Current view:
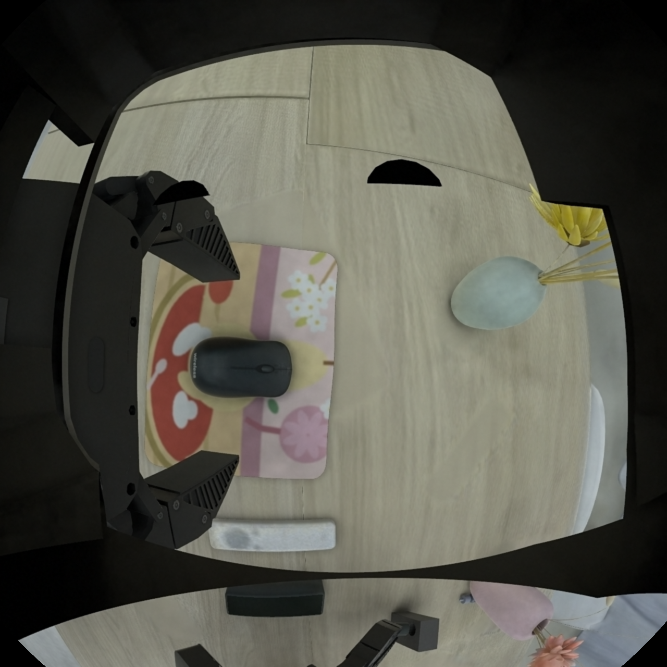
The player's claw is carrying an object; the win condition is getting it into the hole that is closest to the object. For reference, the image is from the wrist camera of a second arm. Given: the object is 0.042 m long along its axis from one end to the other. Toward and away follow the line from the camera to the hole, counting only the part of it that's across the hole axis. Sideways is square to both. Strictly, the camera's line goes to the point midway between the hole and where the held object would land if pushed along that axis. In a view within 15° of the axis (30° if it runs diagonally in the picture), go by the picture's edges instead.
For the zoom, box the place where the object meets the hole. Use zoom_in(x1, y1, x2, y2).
zoom_in(350, 567, 450, 667)
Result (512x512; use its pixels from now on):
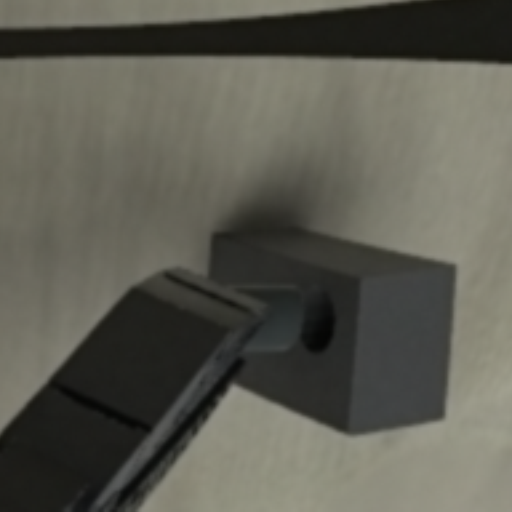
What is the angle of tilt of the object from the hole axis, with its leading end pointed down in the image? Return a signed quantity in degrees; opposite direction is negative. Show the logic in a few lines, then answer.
Leading end at (293, 317)
10 mm back along its center line: (254, 316)
If it were straight, that would be at (256, 321)
The difference has a component of 5.6 px up in the image
At about 3.51 px/mm, that's 5.6 / 3.51 = 1.6 mm
Its rear end leans asin(1.6 / 10) = 9° that way, so its leading end points down in the image
So: 9
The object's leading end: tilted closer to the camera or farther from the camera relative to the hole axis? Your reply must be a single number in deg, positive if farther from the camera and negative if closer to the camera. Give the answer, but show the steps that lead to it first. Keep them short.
Leading end at (293, 317)
10 mm back along its center line: (254, 316)
If it were straight, that would be at (256, 321)
The difference has a component of 3.0 px farther from the camera
At about 1.86 px/mm, that's 3.0 / 1.86 = 1.6 mm
Its rear end leans asin(1.6 / 10) = 9° that way, so its leading end points closer to the camera
So: -9
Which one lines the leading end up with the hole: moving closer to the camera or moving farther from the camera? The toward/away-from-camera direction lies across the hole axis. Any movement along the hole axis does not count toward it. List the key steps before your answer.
Leading end at (293, 317), hole at (315, 319)
Gap along the axis ≈ 7.5 mm
Pushed straight in, it lands at (320, 314)
Its miss has a component of 4.6 px closer to the camera
Scale that way ≈ 1.95 px/mm
Offset = 4.6 / 1.95 = 2.4 mm
So: Farther
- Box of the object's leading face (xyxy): [281, 285, 305, 350]
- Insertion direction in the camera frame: [0.96, 0.24, 0.13]
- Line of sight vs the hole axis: 61°
